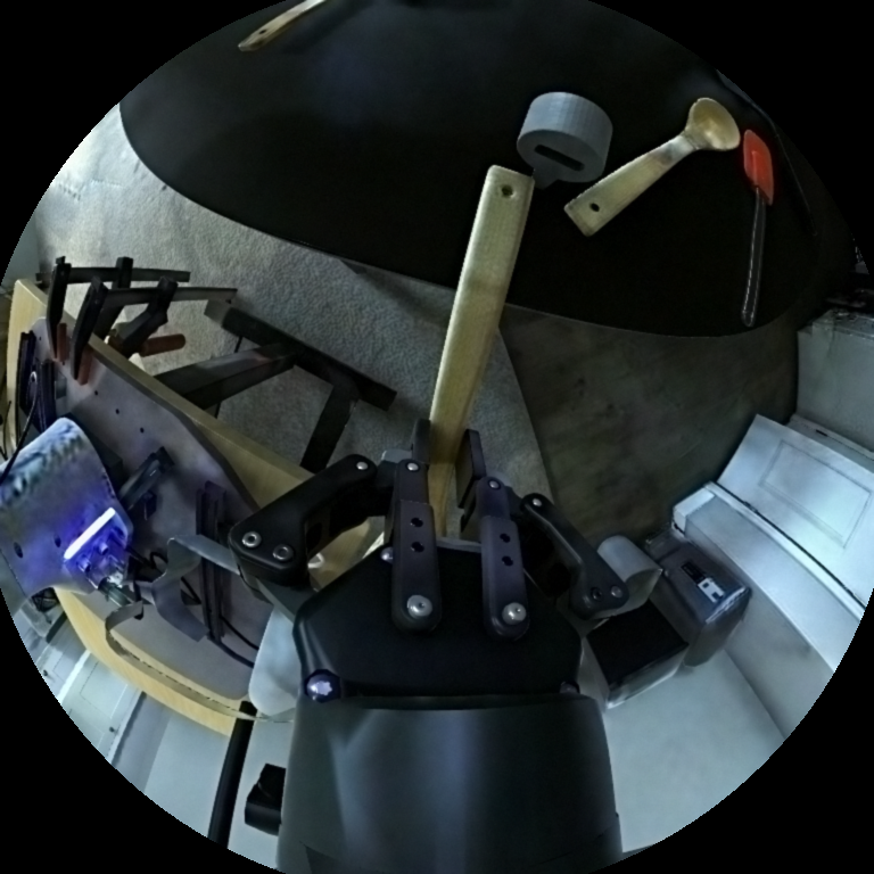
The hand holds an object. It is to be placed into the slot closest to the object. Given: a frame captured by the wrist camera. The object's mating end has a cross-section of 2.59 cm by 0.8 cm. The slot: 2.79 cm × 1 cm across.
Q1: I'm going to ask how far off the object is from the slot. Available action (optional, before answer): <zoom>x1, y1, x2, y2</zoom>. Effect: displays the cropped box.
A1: <zoom>440, 90, 650, 300</zoom>
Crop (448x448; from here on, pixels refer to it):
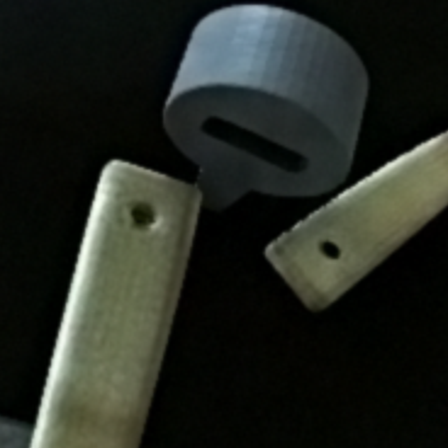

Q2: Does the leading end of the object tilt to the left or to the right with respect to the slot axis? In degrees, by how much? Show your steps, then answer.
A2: Leading end at [153, 176]
50 mm back along its center line: [111, 333]
If it were straight, that would be at [98, 334]
The difference has a component of 13.2 px to the right
At about 4.19 px/mm, that's 13.2 / 4.19 = 3.2 mm
Its back end leans asin(3.2 / 50) = 4° that way, so its leading end points to the left
Final answer: left, 4 deg

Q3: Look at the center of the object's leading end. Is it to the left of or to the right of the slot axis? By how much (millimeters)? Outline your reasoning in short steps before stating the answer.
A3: Leading end at [153, 176], slot at [255, 144]
Gap along the axis ≈ 13.9 mm
Pushed straight in, it lands at [167, 138]
Its miss has a component of 85.3 px to the left
Scale that way ≈ 4.0 px/mm
Offset = 85.3 / 4.0 = 21.3 mm
Final answer: left, 21.3 mm

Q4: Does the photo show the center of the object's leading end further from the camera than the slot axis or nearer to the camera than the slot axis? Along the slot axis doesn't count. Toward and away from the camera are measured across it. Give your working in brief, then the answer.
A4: Leading end at [153, 176], slot at [255, 144]
Gap along the axis ≈ 13.9 mm
Pushed straight in, it lands at [167, 138]
Its miss has a component of 22.6 px further from the camera
Scale that way ≈ 1.98 px/mm
Offset = 22.6 / 1.98 = 11.4 mm
Final answer: further

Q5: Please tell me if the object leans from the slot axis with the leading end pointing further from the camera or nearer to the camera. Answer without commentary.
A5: further

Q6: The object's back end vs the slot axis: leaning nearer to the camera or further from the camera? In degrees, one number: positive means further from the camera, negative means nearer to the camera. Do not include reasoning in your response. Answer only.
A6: -4
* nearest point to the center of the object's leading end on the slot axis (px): [243, 184]
